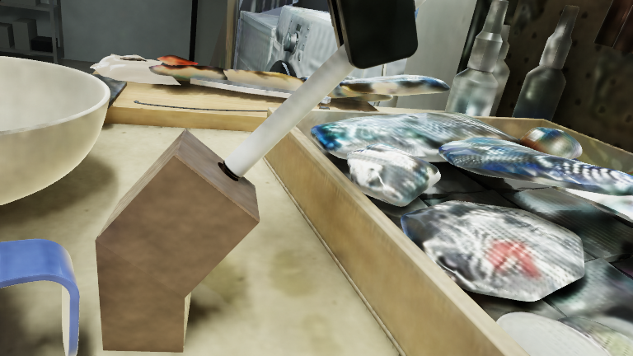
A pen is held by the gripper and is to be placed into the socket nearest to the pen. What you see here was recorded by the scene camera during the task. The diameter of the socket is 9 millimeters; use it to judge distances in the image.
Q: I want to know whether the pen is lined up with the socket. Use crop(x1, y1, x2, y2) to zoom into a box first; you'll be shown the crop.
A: crop(200, 90, 320, 210)
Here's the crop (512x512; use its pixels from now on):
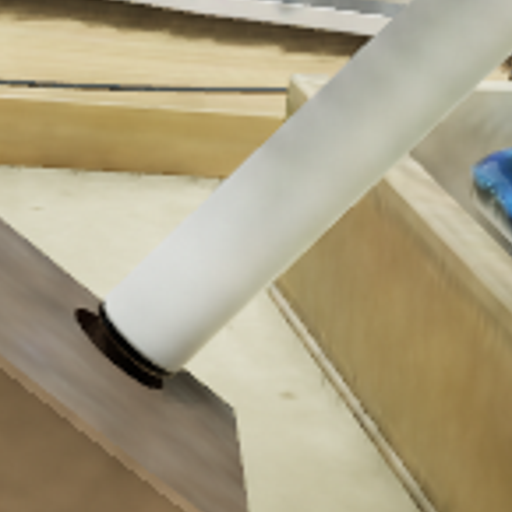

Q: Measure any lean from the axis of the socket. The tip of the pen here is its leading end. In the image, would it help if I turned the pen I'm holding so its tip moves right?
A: Yes

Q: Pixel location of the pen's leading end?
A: (131, 344)

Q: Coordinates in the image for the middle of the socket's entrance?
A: (119, 348)

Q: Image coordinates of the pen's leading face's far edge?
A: (139, 335)

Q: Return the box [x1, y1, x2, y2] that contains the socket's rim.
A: [75, 308, 163, 389]

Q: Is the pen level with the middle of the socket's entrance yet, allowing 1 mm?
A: Yes

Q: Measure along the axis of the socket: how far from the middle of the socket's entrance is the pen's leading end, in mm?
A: 0.8 mm

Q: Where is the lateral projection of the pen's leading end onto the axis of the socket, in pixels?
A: (126, 341)

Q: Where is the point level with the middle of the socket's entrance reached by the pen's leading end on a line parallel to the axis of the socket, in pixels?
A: (124, 352)
